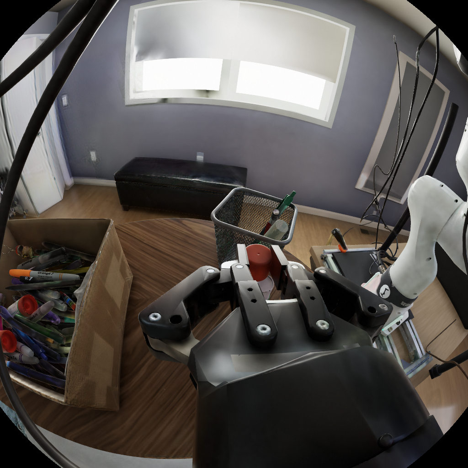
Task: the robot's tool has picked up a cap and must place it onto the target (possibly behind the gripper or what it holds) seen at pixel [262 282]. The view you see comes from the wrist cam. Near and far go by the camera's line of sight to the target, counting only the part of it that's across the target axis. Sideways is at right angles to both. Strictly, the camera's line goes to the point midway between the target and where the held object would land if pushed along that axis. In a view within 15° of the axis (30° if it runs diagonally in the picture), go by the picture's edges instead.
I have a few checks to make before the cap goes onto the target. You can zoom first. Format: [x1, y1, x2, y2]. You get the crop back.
[200, 220, 300, 320]
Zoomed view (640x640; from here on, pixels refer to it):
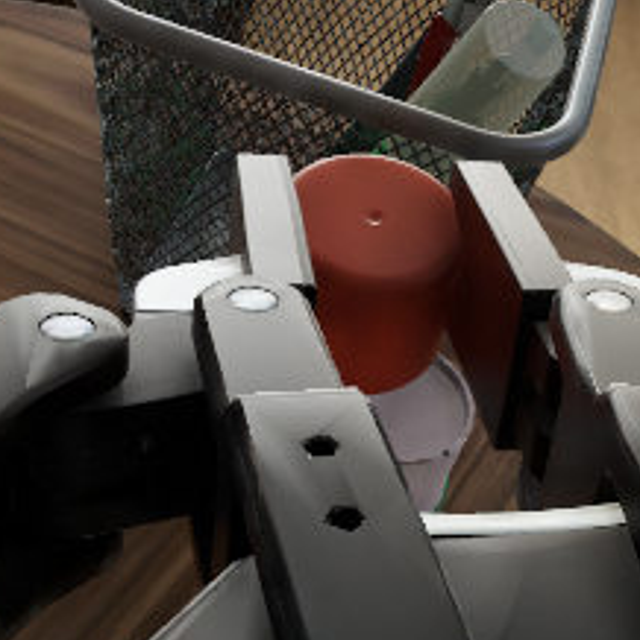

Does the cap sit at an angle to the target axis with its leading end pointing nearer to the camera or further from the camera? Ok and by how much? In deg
0°

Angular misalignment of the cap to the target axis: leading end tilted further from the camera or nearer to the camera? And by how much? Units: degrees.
0°

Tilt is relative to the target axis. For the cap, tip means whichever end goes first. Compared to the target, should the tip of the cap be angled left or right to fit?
Left.
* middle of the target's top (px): [398, 399]
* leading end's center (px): [349, 322]
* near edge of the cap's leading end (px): [321, 390]
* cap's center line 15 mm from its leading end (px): [366, 250]
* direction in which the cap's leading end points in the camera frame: [-0.07, 0.77, 0.64]
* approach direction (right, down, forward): [-0.14, 0.74, 0.66]
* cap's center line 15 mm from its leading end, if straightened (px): [373, 253]
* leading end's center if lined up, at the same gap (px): [419, 350]
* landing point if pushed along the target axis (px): [332, 372]
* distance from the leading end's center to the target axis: 10.6 mm
